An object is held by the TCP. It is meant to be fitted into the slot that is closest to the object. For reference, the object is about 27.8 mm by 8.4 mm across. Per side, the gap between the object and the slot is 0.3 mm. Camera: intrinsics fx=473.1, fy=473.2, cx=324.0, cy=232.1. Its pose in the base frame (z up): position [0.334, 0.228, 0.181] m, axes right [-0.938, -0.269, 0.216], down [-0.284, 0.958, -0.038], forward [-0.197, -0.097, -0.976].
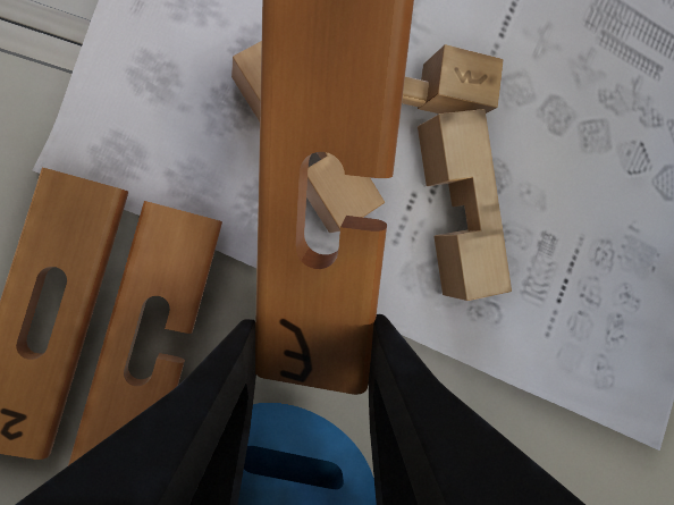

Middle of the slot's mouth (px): (293, 467)
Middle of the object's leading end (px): (311, 375)
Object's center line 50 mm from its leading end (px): (325, 175)
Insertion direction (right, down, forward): [-0.33, 0.89, 0.31]
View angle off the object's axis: 53.1 degrees
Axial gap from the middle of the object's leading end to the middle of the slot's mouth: 29 mm
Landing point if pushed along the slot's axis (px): (275, 463)
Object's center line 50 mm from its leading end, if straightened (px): (388, 187)
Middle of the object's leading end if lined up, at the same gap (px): (329, 380)
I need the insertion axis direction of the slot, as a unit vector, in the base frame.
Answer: [0.00, 0.91, -0.41]
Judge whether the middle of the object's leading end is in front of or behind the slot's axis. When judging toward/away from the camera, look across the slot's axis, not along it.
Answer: In front
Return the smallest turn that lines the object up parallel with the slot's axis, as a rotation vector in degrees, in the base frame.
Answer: [-1, -6, -14]
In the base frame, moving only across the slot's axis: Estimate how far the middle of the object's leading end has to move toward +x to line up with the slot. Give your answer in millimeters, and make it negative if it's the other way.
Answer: -5
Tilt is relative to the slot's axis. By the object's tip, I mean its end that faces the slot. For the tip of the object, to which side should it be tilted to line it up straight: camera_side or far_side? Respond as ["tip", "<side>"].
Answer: ["tip", "camera_side"]
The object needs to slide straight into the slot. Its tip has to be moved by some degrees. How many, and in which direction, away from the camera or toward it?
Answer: 4.6 degrees, toward the camera.
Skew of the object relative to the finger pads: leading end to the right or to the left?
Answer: Left
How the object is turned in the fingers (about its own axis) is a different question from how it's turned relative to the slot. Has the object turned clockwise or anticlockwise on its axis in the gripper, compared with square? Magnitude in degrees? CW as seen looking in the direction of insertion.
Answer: Clockwise, 10.1 degrees
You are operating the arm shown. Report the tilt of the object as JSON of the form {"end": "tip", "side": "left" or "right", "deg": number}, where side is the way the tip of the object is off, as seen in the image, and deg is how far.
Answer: {"end": "tip", "side": "right", "deg": 15.0}
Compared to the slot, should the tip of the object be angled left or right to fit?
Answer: Left.
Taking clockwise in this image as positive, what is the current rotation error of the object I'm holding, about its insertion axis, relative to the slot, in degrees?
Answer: +15.3°
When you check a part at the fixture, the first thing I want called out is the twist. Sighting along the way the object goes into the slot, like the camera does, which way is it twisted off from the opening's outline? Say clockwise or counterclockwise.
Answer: clockwise
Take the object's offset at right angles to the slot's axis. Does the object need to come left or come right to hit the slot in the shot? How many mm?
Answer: Right, 5 mm
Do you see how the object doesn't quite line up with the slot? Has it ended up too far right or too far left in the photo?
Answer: It's ended up too far left.
